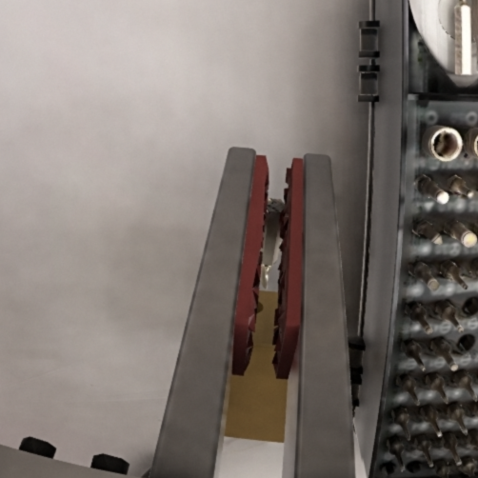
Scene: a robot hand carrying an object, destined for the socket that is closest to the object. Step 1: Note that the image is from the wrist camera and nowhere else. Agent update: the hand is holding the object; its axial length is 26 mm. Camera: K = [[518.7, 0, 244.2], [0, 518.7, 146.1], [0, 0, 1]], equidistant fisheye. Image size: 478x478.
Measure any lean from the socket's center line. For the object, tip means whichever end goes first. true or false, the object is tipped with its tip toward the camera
false

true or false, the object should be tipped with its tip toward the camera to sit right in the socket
true

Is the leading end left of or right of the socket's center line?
right

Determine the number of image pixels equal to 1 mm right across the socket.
4.2

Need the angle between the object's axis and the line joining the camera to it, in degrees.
40°

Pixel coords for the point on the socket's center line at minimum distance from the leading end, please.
(253, 289)

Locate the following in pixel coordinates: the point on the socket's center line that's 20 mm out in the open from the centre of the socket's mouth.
(255, 236)

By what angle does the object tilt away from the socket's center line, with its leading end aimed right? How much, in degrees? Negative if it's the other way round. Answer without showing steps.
-3

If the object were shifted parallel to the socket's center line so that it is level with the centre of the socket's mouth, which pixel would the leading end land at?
(262, 302)

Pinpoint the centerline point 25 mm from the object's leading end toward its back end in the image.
(274, 207)

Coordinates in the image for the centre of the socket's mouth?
(252, 307)

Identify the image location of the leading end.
(263, 284)

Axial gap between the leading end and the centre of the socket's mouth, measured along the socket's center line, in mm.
5 mm

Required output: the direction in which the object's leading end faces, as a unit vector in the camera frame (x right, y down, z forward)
[-0.07, 0.81, 0.58]

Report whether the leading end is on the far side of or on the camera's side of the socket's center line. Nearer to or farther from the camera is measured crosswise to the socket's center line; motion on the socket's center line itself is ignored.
far side

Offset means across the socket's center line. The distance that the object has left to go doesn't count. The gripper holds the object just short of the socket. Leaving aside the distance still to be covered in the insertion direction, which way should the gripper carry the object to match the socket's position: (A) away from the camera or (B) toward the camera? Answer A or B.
B
